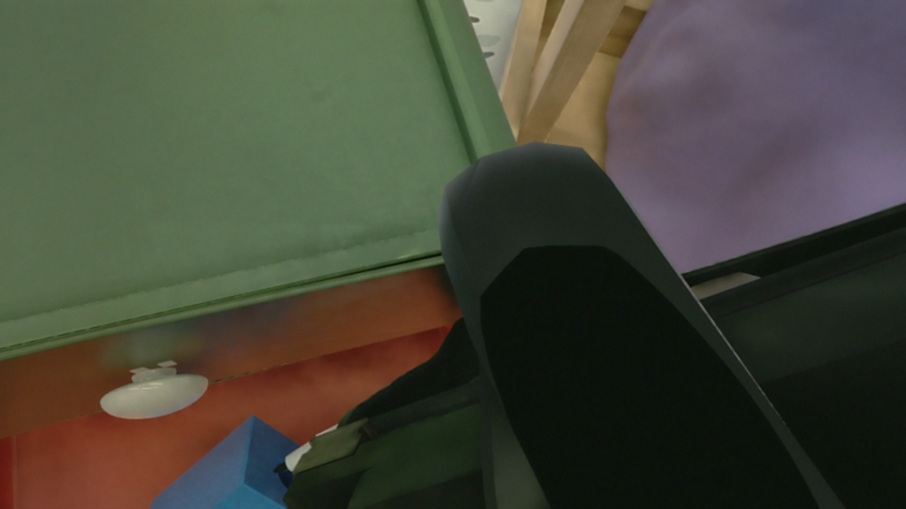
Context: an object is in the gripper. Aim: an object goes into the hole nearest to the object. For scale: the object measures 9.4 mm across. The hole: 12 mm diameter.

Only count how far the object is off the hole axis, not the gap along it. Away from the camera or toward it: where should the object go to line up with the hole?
Away from it
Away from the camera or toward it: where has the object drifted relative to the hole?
Toward it
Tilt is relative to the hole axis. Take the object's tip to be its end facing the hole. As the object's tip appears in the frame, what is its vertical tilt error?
Tip tilted up
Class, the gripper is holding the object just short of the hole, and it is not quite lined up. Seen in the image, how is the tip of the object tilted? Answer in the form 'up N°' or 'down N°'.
up 13°
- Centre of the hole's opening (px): (292, 476)
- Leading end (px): (274, 471)
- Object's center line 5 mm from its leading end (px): (290, 463)
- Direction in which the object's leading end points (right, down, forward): [-0.88, 0.46, 0.07]
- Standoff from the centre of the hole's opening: 2 mm
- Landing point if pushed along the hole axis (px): (268, 476)
